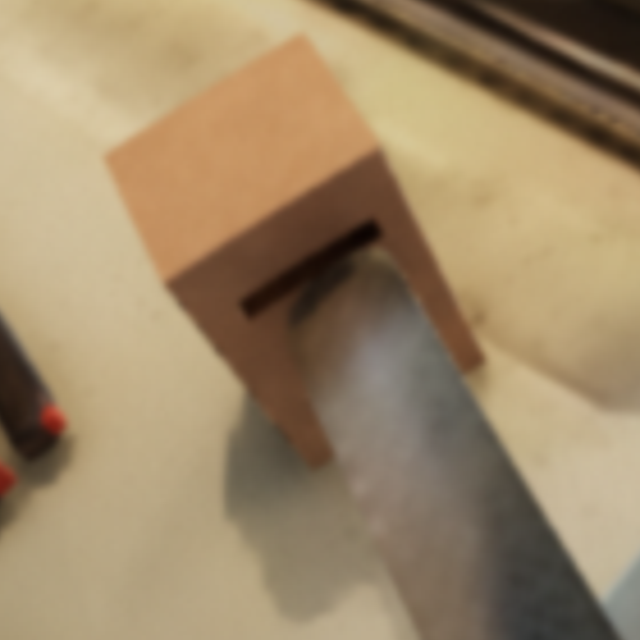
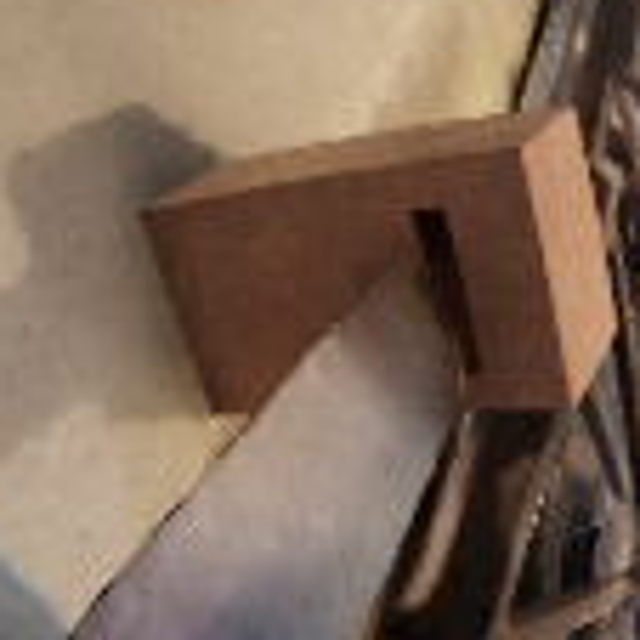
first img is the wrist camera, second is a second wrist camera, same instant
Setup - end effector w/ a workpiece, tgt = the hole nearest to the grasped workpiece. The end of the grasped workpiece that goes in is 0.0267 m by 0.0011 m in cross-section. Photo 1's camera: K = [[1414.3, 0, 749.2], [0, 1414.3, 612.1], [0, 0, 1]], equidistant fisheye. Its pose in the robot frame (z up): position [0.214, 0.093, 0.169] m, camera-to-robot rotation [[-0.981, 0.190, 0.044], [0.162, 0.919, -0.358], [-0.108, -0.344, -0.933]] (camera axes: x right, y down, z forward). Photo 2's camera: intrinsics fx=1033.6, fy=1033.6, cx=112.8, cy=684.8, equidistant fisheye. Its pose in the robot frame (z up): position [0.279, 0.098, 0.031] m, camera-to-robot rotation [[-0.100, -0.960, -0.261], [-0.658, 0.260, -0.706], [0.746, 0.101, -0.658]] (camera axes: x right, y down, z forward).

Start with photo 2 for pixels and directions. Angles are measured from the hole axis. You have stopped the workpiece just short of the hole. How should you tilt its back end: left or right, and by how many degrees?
Left, 8.5°
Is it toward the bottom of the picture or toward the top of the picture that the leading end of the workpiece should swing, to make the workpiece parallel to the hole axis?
up
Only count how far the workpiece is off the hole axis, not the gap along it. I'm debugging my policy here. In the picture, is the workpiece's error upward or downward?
Downward
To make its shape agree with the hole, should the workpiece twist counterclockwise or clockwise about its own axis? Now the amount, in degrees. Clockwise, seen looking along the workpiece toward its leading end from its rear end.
13.4 deg clockwise
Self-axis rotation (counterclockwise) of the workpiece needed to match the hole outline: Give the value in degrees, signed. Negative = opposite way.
-13.4
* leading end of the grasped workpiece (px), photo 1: (323, 273)
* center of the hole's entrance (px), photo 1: (309, 268)
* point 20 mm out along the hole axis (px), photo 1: (349, 336)
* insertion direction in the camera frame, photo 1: [-0.54, -0.76, 0.35]
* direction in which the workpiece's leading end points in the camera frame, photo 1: [-0.49, -0.71, 0.51]
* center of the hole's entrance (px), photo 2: (449, 294)
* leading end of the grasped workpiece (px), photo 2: (440, 307)
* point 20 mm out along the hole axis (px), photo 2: (409, 336)
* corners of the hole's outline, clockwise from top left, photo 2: (411, 210), (445, 206), (484, 375), (452, 376)
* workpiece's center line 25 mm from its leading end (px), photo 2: (413, 356)
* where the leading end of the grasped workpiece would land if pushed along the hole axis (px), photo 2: (443, 303)
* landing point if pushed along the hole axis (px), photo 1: (319, 268)
